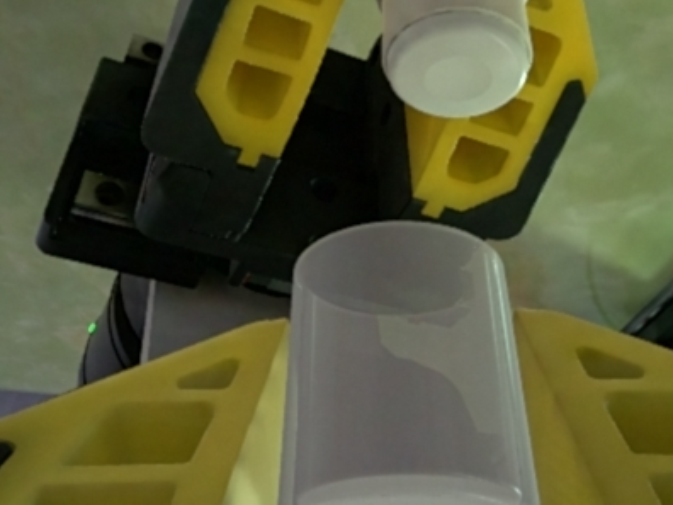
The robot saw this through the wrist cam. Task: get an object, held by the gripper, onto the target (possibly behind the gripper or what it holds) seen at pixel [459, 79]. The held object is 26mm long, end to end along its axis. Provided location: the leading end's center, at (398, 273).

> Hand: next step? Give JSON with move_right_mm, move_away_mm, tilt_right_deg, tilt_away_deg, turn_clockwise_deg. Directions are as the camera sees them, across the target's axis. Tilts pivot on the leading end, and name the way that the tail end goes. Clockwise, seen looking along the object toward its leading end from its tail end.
{"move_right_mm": 9.7, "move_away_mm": -1.8, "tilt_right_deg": -1, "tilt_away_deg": -1, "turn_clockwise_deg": 0}

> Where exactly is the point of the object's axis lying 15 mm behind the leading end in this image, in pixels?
(403, 404)

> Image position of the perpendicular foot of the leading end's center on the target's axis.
(478, 263)

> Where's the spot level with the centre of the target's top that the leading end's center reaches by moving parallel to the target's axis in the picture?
(394, 91)

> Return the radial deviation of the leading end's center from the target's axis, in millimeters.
9.9
